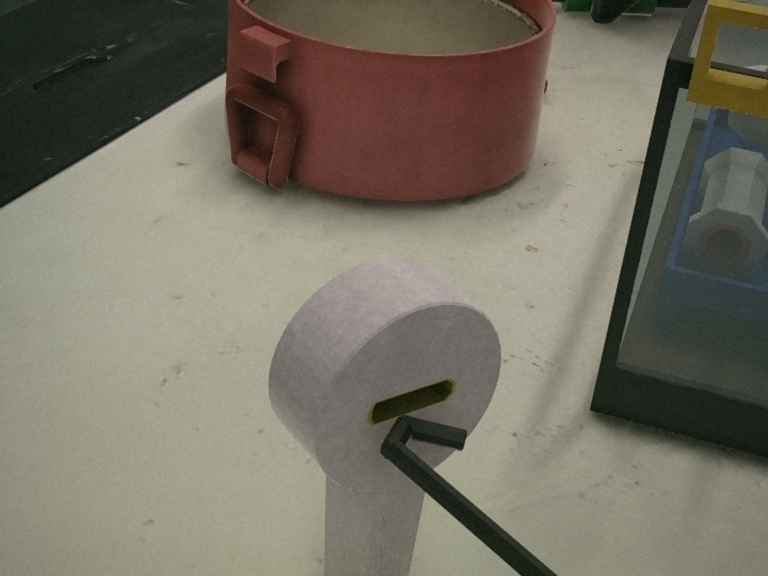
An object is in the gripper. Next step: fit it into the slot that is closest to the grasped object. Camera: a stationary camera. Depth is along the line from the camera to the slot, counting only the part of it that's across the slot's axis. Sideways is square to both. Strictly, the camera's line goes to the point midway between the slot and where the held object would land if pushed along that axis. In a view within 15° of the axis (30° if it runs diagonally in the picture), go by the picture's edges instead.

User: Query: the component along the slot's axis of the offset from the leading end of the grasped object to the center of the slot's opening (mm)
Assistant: 4.3
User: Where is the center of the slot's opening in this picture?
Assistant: [412, 401]
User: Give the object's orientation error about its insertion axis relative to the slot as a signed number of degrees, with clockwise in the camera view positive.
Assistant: 6°
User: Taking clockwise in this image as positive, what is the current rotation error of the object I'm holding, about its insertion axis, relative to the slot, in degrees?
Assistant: +6°
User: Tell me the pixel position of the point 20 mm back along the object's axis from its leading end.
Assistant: [457, 471]
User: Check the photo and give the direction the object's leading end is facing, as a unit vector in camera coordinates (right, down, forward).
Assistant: [-0.63, -0.47, 0.62]
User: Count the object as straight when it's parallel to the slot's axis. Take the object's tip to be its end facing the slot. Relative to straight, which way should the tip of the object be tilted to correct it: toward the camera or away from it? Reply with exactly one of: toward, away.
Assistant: away
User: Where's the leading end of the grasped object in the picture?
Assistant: [397, 421]
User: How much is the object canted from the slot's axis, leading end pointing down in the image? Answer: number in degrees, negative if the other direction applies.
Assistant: 4
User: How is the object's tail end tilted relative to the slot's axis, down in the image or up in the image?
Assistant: up
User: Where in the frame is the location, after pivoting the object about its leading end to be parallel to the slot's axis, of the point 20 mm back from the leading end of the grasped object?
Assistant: [449, 474]
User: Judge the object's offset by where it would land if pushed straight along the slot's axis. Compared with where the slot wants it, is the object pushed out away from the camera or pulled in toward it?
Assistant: Pulled in
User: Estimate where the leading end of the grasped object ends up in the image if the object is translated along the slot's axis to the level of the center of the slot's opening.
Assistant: [386, 410]
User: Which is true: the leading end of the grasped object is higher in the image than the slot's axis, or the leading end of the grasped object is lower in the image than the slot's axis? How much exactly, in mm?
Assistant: 5.6 mm lower
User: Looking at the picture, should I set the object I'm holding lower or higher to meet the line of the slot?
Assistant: higher
